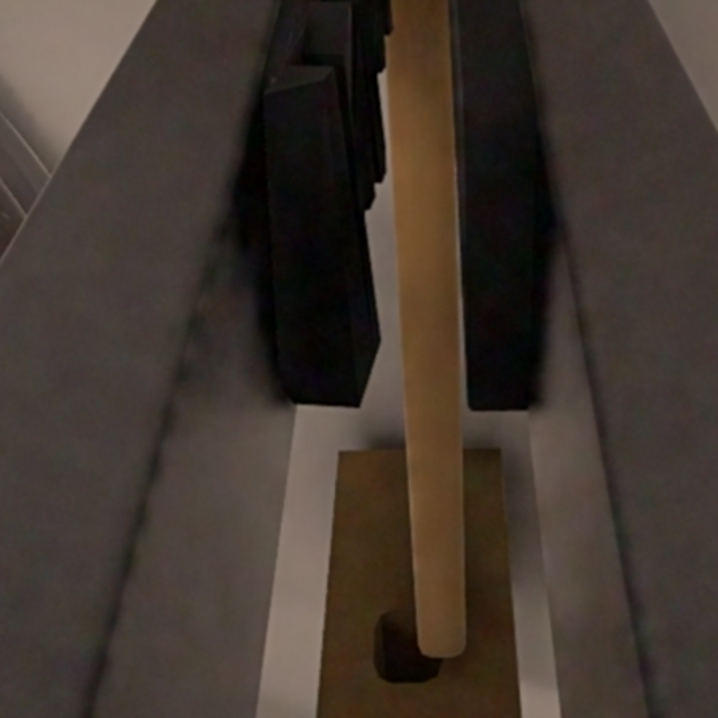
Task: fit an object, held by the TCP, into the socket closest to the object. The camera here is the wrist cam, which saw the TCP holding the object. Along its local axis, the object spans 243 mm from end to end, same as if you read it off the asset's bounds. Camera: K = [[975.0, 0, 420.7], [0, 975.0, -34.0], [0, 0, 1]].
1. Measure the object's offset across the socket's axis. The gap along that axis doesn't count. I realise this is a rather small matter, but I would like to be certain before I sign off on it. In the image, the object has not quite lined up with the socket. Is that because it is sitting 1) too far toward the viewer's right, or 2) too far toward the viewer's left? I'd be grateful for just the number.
1

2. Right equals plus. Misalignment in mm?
5.1 mm
